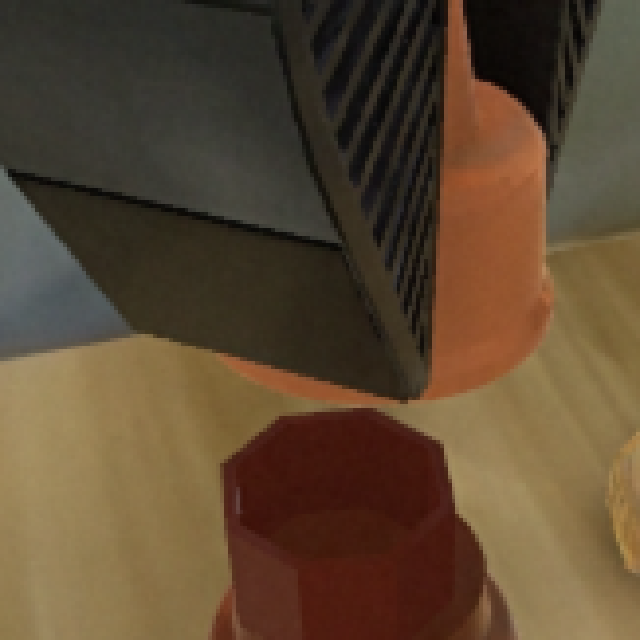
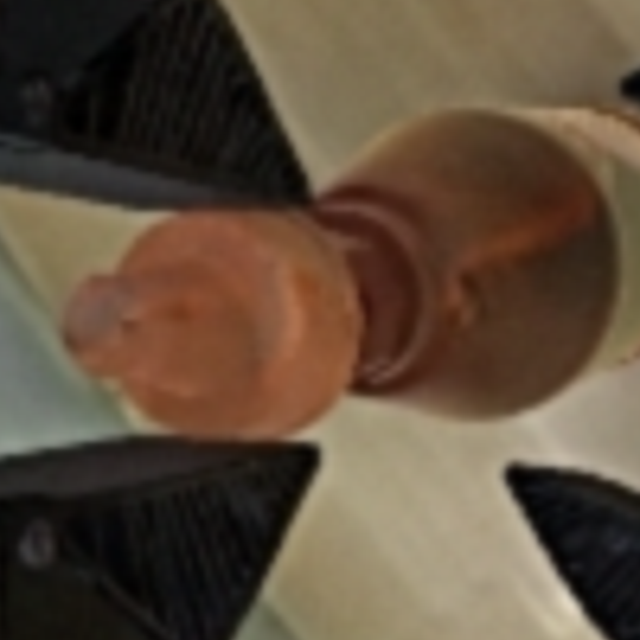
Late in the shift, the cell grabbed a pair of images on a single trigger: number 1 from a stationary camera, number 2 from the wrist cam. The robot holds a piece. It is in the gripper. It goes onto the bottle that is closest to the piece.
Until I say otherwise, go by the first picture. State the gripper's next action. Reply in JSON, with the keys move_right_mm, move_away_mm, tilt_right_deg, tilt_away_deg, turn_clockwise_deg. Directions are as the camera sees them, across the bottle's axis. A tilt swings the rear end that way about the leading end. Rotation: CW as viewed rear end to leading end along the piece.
{"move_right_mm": -4.2, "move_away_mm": 0.2, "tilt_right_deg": -2, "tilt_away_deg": -6, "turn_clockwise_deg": 0}
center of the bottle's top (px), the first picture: [335, 484]
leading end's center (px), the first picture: [372, 308]
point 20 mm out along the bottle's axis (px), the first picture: [326, 327]
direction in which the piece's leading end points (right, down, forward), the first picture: [0.03, 0.75, 0.66]
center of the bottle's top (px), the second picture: [295, 317]
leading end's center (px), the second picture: [254, 323]
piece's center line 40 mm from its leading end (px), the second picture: [100, 324]
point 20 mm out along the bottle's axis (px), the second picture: [236, 333]
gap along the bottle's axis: 22 mm
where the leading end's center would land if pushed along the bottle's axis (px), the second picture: [318, 306]
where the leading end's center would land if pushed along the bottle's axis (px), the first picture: [376, 484]
